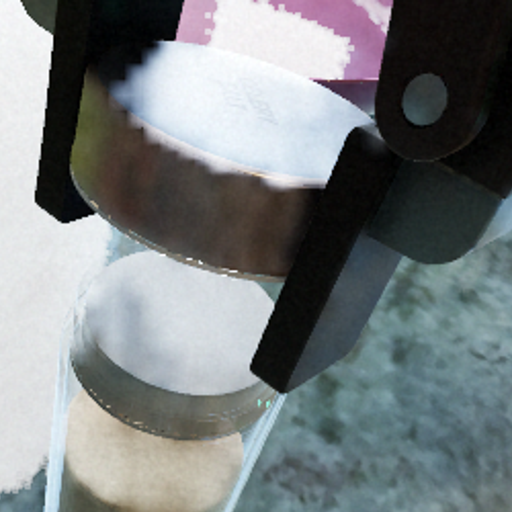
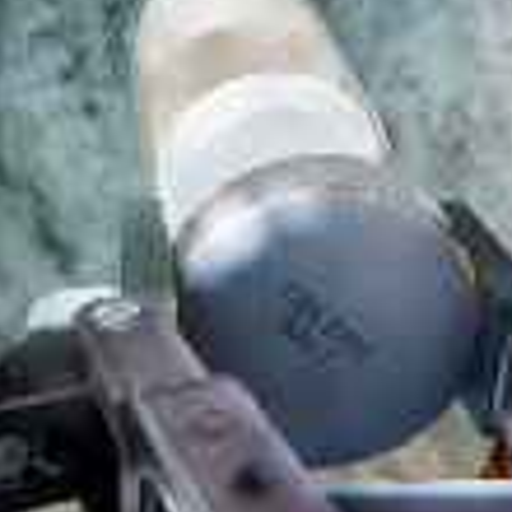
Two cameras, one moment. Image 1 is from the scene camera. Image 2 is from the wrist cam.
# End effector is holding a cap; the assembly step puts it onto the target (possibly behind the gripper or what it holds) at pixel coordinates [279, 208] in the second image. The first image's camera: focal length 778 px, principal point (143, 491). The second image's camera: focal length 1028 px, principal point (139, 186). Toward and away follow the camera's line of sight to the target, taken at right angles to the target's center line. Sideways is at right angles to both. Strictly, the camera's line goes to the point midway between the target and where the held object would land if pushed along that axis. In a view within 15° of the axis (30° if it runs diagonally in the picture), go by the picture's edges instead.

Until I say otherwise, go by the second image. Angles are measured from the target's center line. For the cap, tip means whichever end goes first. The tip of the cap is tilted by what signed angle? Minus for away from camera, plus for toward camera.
-10°

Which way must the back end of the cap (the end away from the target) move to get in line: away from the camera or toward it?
Away from the camera

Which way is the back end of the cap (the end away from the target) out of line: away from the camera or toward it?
Toward it
